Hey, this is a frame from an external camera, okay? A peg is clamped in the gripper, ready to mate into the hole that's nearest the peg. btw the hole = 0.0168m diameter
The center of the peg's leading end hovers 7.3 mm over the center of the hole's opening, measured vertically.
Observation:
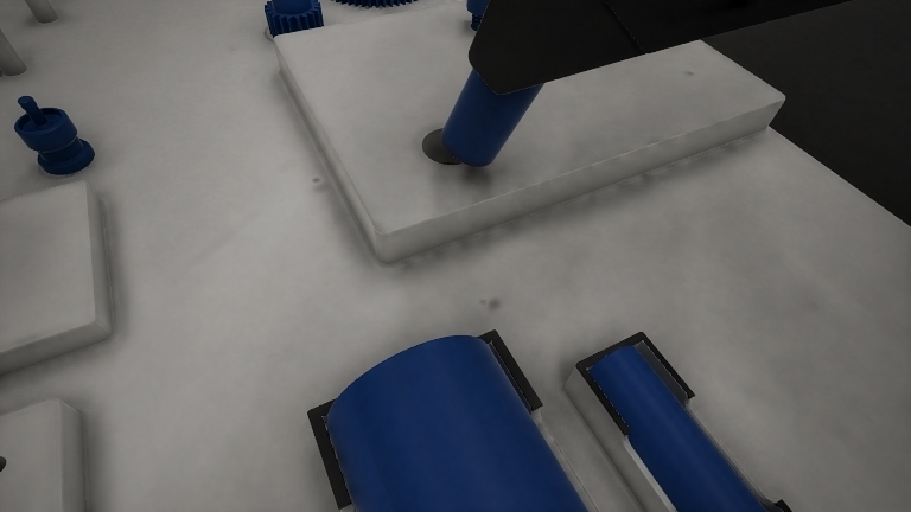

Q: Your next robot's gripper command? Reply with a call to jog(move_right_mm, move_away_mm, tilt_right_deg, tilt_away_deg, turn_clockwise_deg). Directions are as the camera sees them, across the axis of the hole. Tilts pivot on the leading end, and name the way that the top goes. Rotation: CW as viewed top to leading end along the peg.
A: jog(-4.9, 8.5, -19, 6, 0)
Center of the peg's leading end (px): [468, 144]
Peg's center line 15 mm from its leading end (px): [492, 104]
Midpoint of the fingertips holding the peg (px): [505, 66]
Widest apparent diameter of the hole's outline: 57 px
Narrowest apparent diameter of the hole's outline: 36 px
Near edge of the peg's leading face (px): [466, 166]
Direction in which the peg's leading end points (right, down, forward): [-0.37, 0.49, 0.79]
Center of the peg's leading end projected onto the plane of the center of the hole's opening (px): [466, 165]
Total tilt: 20°
